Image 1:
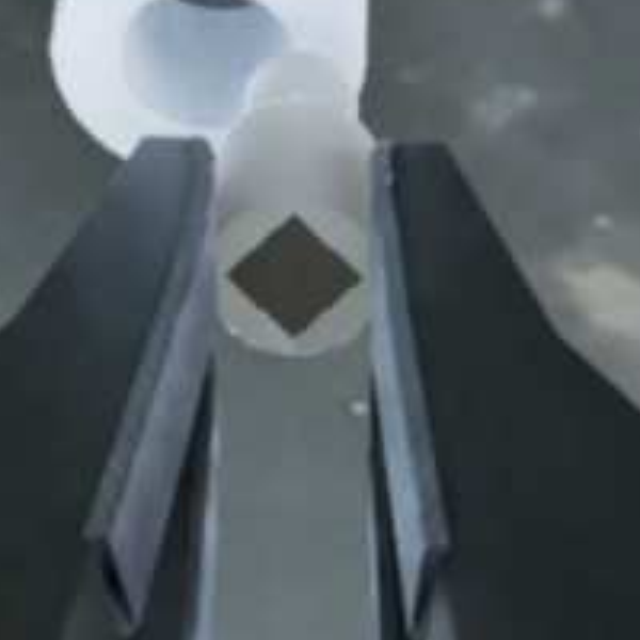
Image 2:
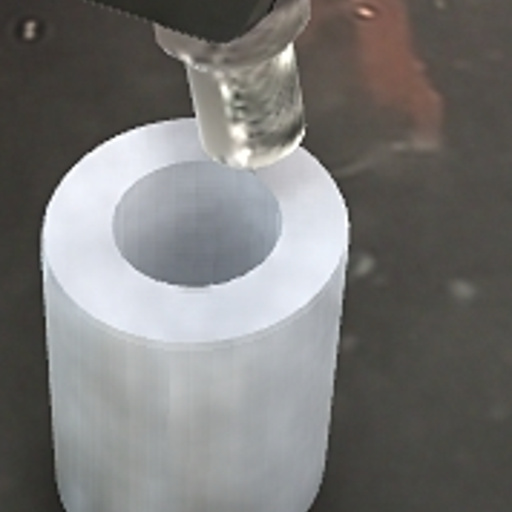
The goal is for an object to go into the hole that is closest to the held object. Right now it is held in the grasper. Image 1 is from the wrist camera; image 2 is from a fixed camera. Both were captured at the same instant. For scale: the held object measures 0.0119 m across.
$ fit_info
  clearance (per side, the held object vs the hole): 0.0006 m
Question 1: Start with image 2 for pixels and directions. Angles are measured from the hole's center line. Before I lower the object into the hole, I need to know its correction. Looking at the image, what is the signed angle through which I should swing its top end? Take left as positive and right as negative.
-10°

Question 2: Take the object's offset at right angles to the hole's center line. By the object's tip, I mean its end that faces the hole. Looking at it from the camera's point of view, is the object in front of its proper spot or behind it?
behind

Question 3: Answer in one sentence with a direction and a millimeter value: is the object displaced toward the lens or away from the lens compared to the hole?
It is displaced 6.0 mm away from the lens.

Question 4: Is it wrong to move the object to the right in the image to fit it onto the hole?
Yes

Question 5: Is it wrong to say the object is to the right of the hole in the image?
No

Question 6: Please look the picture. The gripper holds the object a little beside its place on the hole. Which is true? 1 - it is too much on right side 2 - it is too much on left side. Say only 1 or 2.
1

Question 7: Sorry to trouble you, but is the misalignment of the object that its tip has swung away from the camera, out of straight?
No

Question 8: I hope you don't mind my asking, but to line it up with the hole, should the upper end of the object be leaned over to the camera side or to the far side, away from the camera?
Camera side

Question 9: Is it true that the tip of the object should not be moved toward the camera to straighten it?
Yes
